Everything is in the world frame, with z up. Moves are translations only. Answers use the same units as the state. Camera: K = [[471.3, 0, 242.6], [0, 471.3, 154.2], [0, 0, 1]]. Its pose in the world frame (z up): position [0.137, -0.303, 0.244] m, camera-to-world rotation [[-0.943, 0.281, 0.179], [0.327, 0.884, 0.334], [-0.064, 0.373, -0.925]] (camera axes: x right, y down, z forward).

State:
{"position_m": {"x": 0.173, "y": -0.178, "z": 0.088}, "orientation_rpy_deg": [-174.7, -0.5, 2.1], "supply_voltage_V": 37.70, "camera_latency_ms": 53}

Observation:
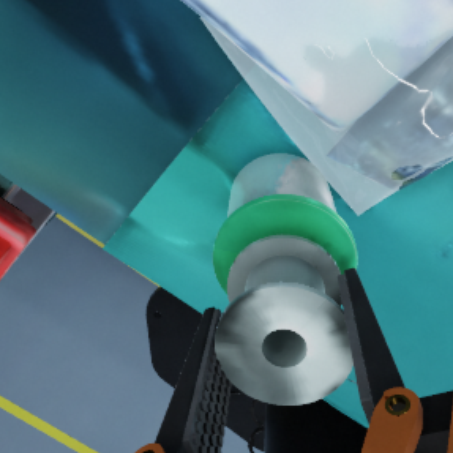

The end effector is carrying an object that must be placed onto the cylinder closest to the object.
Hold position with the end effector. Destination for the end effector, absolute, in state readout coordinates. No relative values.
{"x": 0.173, "y": -0.178, "z": 0.088}

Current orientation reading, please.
[-174.7, -0.5, 2.1]

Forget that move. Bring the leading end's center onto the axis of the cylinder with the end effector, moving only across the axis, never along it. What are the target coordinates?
{"x": 0.171, "y": -0.183, "z": 0.088}
